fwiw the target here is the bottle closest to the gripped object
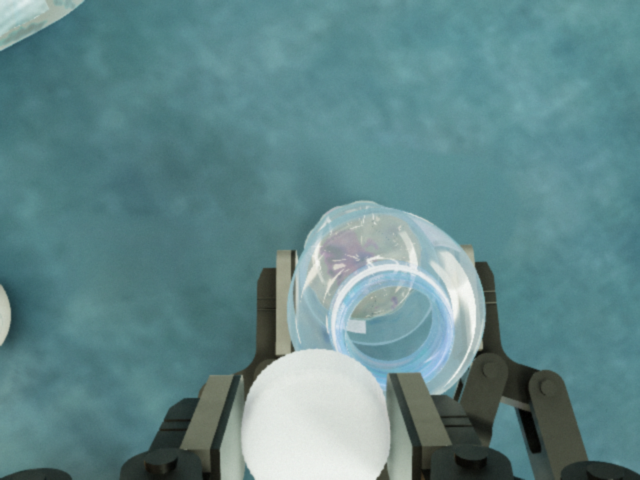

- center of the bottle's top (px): [396, 335]
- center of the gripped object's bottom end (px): [315, 416]
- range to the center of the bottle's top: 17.8 cm
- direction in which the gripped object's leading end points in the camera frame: [0.00, -0.21, 0.98]
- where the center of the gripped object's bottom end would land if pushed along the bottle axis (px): [316, 395]
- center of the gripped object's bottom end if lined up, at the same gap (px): [403, 351]
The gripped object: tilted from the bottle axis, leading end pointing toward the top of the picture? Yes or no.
yes
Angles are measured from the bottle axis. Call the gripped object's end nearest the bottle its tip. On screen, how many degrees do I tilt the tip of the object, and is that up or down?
8°, down
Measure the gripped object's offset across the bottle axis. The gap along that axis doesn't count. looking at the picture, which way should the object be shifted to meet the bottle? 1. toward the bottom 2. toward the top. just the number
2
